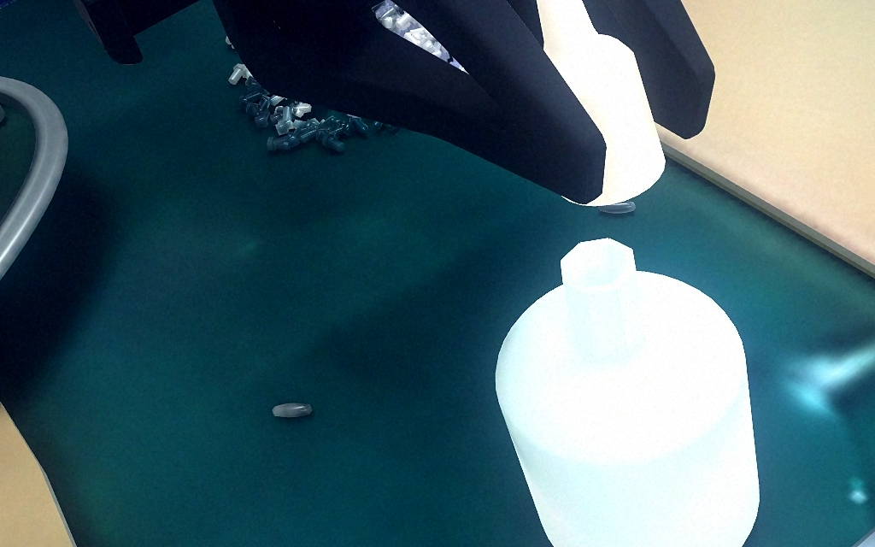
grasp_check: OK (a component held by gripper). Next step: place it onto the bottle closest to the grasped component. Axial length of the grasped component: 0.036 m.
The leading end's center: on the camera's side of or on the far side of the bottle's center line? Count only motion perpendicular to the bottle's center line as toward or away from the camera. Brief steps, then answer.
Leading end at (609, 171), bottle at (598, 264)
Gap along the axis ≈ 20.9 mm
Pushed straight on, it lands at (624, 265)
Its miss has a component of 5.3 px towards the camera
Scale that way ≈ 4.24 px/mm
Offset = 5.3 / 4.24 = 1.2 mm
So: Camera's side

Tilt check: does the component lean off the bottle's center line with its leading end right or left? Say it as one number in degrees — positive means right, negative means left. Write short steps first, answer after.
Leading end at (609, 171)
20 mm back along its center line: (580, 59)
If it were straight, that would be at (592, 64)
The difference has a component of 11.1 px left
At about 7.11 px/mm, that's 11.1 / 7.11 = 1.6 mm
Its upper end leans asin(1.6 / 20) = 5° that way, so its leading end points right
So: 5

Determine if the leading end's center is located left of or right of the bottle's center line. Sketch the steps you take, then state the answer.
Leading end at (609, 171), bottle at (598, 264)
Gap along the axis ≈ 20.9 mm
Pushed straight on, it lands at (624, 265)
Its miss has a component of 25.9 px right
Scale that way ≈ 6.05 px/mm
Offset = 25.9 / 6.05 = 4.3 mm
So: Right

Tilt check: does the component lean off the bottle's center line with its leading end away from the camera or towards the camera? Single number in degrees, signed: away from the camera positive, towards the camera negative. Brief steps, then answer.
If it were straight, the component would be seen about 50° from end-on
It's seen about 55° from end-on
Its upper end leans 55 - 50 = 5° away from the camera, so its leading end points towards the camera
So: -5
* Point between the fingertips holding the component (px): (650, 141)
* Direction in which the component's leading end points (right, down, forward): [0.30, 0.74, 0.60]
